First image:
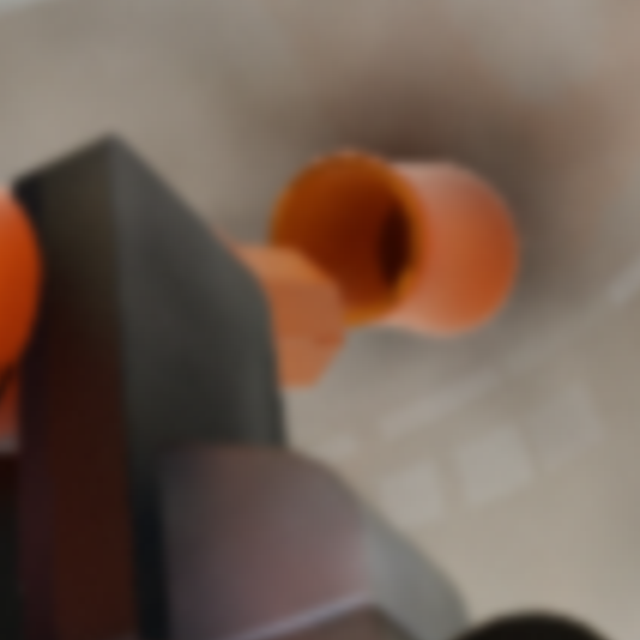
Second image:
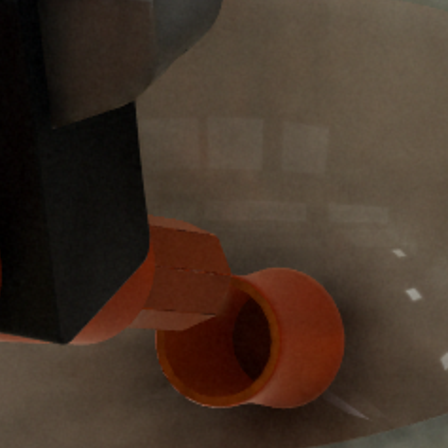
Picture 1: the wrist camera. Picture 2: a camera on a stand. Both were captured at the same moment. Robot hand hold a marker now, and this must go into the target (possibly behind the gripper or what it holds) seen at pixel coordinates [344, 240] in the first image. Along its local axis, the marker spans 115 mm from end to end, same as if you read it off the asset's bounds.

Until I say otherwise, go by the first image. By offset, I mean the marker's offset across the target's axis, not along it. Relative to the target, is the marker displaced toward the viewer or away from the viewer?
Toward the viewer
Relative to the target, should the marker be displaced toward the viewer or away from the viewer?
Away from the viewer
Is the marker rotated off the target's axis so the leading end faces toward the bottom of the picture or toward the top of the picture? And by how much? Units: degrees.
0 degrees
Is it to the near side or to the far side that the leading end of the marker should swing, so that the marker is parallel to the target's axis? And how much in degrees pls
Near side, 4 degrees
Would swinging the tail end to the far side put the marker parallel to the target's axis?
Yes
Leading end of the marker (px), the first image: [278, 322]
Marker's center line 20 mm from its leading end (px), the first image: [191, 321]
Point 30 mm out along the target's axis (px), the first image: [208, 227]
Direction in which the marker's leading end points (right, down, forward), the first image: [0.45, -0.03, 0.89]
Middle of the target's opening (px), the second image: [217, 340]
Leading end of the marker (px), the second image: [181, 275]
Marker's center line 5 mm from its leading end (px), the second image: [164, 273]
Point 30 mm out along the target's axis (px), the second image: [132, 344]
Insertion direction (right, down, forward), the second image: [0.23, -0.05, 0.97]
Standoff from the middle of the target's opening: 20.0 mm
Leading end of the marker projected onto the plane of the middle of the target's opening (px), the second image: [235, 277]
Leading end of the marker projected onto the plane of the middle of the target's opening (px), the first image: [362, 322]
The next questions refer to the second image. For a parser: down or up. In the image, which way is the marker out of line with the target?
up
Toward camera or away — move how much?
2.5 mm away from the camera.
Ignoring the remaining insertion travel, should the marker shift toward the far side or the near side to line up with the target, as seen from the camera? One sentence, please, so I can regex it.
It should shift toward the far side.
